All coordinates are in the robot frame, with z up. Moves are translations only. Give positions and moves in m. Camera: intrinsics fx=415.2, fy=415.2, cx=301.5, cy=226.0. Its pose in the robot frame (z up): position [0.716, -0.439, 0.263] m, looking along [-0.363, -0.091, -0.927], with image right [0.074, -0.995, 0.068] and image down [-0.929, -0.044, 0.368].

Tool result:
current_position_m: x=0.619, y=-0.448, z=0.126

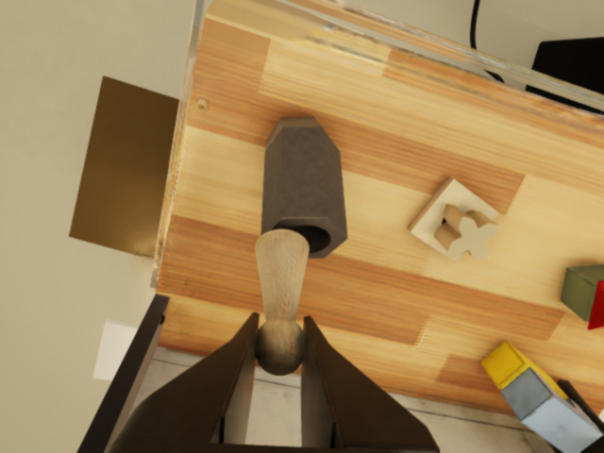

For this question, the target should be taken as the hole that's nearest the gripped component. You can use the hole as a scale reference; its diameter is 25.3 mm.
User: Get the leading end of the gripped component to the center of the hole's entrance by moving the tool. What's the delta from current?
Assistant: x=0.002, y=-0.011, z=-0.007
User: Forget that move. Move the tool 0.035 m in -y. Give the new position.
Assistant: x=0.619, y=-0.483, z=0.126
